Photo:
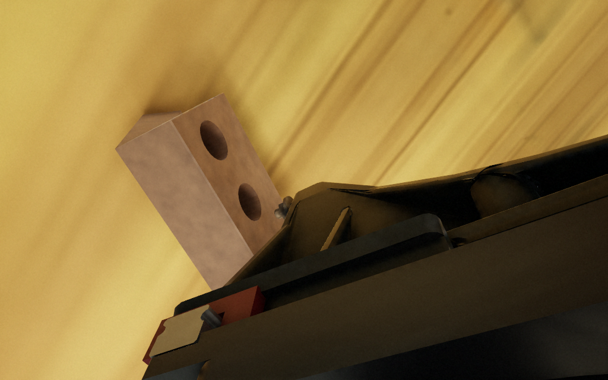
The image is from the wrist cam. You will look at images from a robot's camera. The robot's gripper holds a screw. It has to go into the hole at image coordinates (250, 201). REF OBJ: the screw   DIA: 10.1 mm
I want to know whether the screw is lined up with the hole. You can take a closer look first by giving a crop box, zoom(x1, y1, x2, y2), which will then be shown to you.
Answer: zoom(180, 160, 320, 300)
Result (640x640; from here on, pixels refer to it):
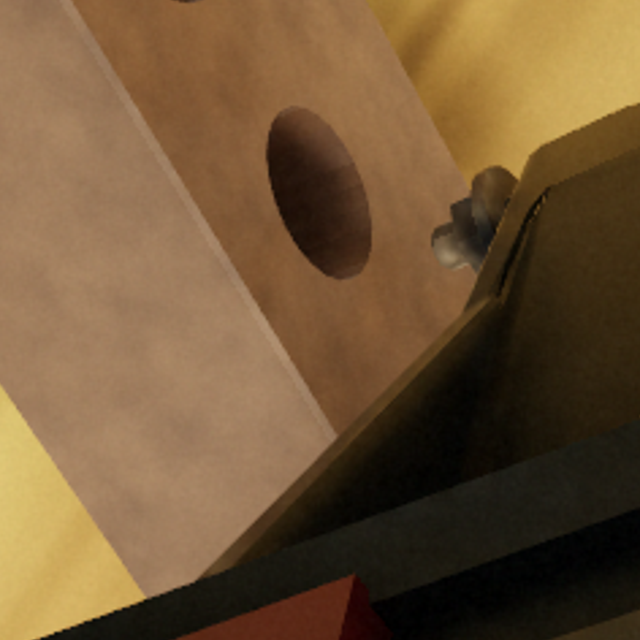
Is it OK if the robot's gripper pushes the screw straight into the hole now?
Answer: No. Tilt the screw's rear end 3° down in the image, pivoting on its leading end. Shift the screw 8.3 mm up in the image and 6.0 mm toward the camera. Then guide it straight in.
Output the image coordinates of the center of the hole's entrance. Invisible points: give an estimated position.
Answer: (321, 192)
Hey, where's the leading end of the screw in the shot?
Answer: (441, 250)
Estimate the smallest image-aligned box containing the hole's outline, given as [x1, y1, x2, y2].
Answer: [266, 106, 371, 280]
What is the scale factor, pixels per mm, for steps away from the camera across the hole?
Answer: 5.6
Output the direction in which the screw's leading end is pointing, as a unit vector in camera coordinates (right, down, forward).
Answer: [-0.86, 0.36, 0.36]
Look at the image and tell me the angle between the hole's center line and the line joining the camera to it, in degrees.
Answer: 61°
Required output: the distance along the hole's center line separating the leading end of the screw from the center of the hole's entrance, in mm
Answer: 6.1 mm
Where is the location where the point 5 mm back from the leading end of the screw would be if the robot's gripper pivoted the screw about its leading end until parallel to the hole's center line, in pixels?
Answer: (490, 232)
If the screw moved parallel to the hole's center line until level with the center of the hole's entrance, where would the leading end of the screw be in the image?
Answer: (383, 270)
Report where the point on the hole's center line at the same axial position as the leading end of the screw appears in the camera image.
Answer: (380, 170)
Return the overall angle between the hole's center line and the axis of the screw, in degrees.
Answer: 3°
